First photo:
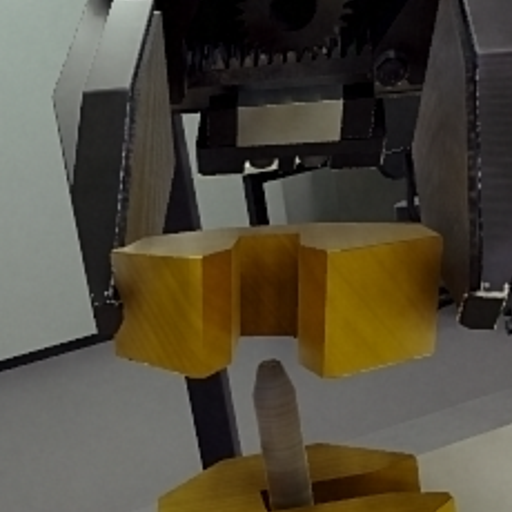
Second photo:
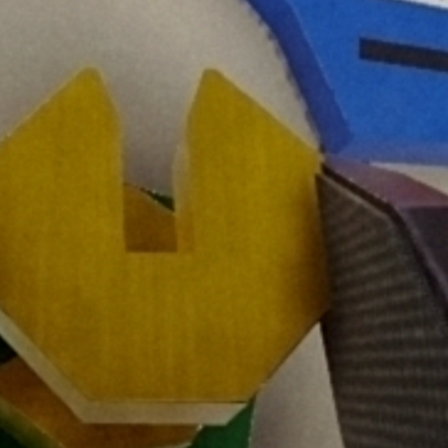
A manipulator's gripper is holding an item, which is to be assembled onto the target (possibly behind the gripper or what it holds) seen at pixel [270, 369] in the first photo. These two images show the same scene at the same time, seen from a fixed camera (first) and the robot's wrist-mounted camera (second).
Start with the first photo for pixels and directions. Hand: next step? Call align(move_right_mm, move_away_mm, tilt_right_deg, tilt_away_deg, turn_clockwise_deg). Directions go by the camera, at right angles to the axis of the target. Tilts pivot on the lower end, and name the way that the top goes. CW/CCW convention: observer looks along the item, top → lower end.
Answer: align(-0.2, -0.2, -9, -1, 0)
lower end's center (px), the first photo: [267, 342]
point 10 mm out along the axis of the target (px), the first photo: [257, 292]
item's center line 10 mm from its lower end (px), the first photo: [268, 261]
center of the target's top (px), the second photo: [140, 267]
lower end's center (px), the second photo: [146, 258]
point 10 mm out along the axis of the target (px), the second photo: [162, 236]
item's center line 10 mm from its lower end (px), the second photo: [155, 229]
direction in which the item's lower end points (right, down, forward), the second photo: [0.01, 0.48, 0.87]
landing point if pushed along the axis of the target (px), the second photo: [138, 268]
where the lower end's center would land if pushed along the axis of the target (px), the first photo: [271, 368]
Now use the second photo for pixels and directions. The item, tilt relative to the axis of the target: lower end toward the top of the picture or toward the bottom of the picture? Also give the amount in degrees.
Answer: up, 1.8 degrees
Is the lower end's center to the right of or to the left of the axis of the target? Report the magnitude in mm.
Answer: left, 0.2 mm
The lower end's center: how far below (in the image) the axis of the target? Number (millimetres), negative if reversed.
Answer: +0.2
